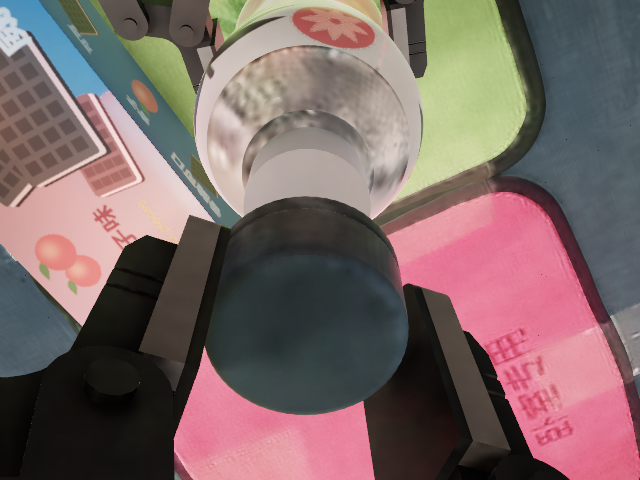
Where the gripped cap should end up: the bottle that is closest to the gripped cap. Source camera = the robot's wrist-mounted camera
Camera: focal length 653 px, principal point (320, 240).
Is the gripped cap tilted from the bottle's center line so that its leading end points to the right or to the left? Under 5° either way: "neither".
neither

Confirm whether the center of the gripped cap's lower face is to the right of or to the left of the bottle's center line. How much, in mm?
0 mm

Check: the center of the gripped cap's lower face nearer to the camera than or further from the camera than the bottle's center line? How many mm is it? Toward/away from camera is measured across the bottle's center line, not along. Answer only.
0 mm

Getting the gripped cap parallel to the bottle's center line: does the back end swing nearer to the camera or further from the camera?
Nearer

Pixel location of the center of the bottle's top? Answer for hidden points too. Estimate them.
(307, 209)

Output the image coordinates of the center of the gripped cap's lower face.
(305, 278)

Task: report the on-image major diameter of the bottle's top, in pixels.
127 px

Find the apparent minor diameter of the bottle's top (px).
116 px

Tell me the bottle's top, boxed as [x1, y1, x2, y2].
[243, 148, 370, 265]

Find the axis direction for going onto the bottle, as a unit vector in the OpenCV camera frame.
[-0.01, -0.44, 0.90]

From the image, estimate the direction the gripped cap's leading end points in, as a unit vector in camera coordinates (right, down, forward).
[-0.02, -0.48, 0.87]

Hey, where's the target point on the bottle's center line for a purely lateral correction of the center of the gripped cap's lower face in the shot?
(306, 279)

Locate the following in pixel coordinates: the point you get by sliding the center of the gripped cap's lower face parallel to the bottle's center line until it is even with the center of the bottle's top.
(306, 209)
